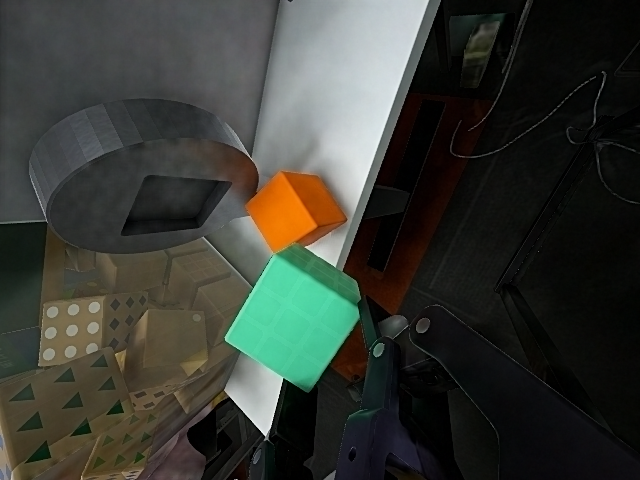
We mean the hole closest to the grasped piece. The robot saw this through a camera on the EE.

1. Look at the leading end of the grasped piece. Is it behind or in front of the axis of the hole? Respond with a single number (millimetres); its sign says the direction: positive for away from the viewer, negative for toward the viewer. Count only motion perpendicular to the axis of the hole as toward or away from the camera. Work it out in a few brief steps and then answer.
Leading end at (263, 282), hole at (179, 207)
Gap along the axis ≈ 82.3 mm
Pushed straight in, it lands at (208, 185)
Its miss has a component of 11.4 px toward the viewer
Scale that way ≈ 0.8 px/mm
Offset = 11.4 / 0.8 = 14.2 mm
Final answer: -14.2
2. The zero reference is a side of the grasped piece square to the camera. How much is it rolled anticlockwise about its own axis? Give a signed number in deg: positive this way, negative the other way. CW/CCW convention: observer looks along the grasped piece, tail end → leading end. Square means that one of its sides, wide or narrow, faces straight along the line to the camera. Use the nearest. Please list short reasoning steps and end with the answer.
Across its leading end, its midline runs from (242, 318) to (285, 245)
Square to the camera, that would run from (236, 323) to (288, 246)
So it's rolled about 24° anticlockwise
Final answer: 24
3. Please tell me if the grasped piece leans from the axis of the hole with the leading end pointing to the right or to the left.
left
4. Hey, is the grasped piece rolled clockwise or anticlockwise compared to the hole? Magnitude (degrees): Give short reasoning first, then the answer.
Across its leading end, its midline runs from (242, 318) to (285, 245)
Matched to the hole, that would run from (250, 310) to (280, 250)
So it's rolled about 20° clockwise
Final answer: clockwise, 20°
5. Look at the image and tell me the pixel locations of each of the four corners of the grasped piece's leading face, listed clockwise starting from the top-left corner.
(273, 251), (294, 241), (257, 303), (221, 339)
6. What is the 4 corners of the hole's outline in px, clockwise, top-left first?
(145, 173), (234, 181), (200, 228), (119, 236)
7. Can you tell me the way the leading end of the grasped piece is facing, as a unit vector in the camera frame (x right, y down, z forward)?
[-0.85, -0.53, 0.03]
